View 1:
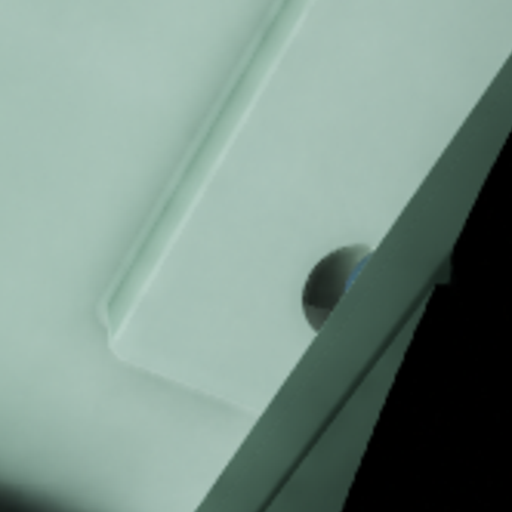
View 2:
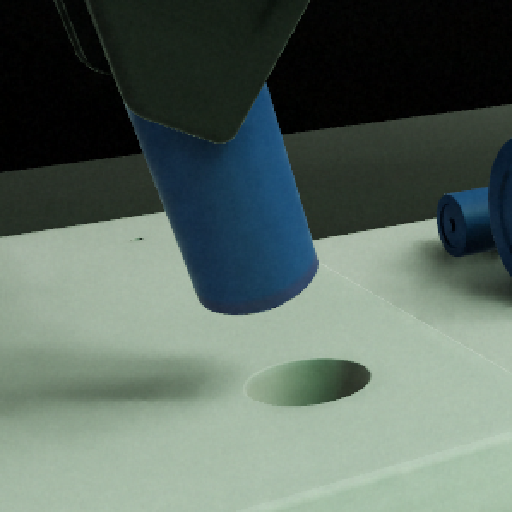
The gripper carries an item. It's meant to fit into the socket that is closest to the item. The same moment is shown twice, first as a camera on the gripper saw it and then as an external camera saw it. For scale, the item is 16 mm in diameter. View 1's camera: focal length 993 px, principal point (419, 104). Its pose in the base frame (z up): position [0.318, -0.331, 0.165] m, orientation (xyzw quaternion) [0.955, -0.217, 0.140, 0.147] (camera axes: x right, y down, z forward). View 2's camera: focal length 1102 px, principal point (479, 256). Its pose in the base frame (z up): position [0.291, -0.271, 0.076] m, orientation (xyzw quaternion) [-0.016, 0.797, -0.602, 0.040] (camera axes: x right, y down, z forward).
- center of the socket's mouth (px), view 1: (354, 294)
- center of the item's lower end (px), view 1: (396, 300)
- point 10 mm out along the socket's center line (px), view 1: (371, 320)
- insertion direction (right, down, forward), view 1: [-0.33, -0.22, 0.92]
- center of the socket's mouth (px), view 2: (307, 380)
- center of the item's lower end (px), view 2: (258, 279)
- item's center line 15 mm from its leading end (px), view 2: (225, 180)
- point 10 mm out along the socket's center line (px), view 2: (301, 310)
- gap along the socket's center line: 16 mm
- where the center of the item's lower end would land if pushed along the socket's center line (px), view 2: (270, 392)
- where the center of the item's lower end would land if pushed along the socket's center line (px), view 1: (366, 260)

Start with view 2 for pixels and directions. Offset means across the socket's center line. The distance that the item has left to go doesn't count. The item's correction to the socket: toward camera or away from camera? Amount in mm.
Away from camera, 3 mm.

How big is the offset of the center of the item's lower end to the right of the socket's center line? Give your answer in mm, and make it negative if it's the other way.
-5

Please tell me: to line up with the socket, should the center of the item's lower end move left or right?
right

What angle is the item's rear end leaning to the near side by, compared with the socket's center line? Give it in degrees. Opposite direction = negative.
17

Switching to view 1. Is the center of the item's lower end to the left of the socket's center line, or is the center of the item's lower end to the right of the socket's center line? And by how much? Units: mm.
right, 2 mm

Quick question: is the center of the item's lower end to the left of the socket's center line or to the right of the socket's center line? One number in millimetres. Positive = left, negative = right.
-2
